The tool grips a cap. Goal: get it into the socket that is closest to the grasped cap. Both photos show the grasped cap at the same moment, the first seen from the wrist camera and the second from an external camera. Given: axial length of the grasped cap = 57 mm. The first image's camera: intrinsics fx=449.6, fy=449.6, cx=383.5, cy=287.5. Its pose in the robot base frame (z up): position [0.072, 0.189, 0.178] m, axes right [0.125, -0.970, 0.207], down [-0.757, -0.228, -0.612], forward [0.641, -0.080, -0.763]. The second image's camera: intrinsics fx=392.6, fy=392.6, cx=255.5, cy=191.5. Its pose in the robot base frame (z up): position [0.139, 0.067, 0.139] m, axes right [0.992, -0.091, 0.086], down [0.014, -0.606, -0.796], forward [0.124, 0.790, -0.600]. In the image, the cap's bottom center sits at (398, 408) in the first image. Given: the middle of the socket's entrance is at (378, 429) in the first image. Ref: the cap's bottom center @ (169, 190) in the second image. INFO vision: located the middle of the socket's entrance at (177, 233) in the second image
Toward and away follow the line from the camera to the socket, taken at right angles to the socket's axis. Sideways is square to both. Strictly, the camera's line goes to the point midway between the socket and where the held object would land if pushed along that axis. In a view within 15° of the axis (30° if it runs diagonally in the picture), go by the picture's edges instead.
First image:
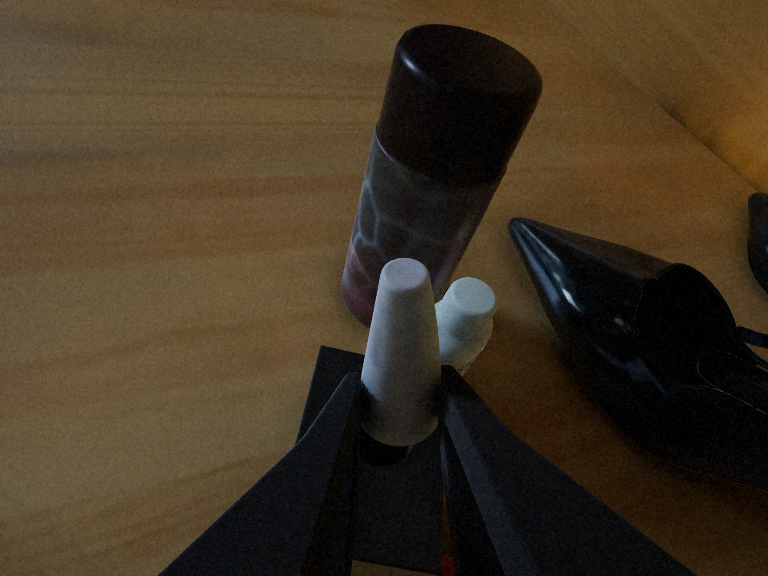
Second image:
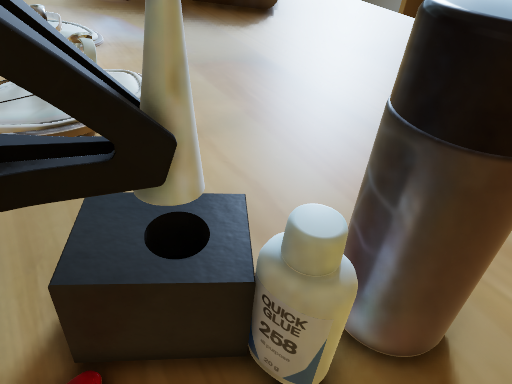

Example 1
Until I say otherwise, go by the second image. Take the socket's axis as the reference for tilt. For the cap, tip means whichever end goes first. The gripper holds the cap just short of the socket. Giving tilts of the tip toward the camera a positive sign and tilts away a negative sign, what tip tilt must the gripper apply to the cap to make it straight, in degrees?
-12°

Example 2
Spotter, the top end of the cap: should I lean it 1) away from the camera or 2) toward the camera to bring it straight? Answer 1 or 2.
2

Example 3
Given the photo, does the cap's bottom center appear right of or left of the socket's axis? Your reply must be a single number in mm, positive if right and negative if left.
-1.8

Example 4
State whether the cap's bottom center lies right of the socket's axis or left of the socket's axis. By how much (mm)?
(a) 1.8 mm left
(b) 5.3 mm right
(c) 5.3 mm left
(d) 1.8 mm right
a

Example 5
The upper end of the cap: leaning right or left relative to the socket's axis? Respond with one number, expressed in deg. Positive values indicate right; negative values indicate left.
+1

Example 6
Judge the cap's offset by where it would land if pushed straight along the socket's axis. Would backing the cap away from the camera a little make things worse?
No
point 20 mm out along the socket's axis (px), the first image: (392, 402)
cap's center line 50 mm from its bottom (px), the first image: (404, 295)
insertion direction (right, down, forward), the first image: [-0.21, 0.61, 0.76]
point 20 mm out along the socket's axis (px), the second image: (175, 188)
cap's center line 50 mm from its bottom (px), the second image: (163, 17)
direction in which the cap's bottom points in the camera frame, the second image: [-0.06, 0.91, 0.42]
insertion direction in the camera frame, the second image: [-0.09, 0.80, 0.60]
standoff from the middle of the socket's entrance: 20.6 mm
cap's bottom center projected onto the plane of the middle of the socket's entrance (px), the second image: (172, 237)
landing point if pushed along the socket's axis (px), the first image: (383, 435)

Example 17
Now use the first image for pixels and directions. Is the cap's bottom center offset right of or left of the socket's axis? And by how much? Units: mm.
right, 2.3 mm

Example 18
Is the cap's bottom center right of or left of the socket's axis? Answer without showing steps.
right

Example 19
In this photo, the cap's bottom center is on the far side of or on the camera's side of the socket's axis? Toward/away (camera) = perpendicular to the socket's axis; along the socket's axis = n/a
camera's side
